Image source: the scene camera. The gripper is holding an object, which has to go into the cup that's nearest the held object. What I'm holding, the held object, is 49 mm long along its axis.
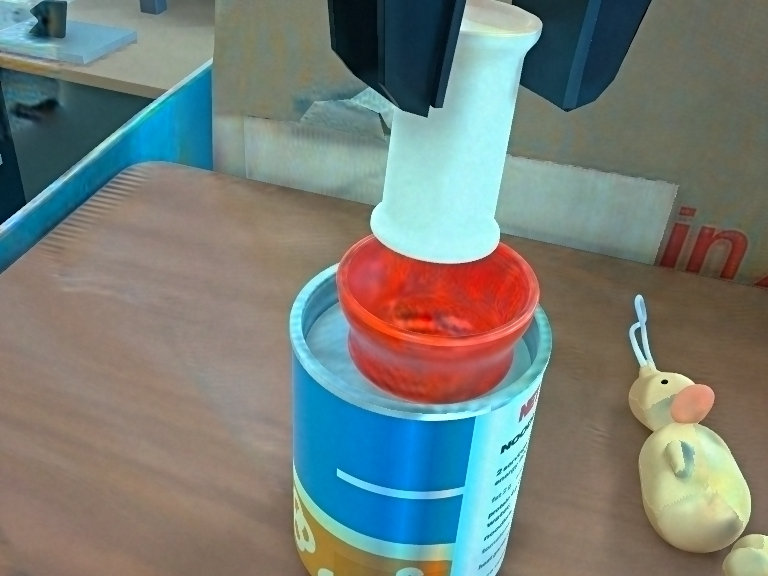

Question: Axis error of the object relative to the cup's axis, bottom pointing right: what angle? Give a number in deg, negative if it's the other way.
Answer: -3

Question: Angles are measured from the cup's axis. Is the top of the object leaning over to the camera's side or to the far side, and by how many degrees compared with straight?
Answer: To the far side, 5 degrees.

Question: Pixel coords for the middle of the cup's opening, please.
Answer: [438, 276]

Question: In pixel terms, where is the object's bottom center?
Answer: [434, 231]

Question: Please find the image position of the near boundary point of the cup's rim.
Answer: [432, 333]

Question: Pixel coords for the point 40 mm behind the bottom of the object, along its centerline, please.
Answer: [461, 57]

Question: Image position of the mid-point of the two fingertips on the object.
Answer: [462, 100]

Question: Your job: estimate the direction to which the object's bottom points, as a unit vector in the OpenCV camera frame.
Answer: [-0.11, 0.85, 0.52]

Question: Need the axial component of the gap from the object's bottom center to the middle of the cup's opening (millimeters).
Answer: 11.9 mm

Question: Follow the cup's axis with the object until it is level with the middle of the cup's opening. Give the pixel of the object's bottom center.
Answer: [429, 274]
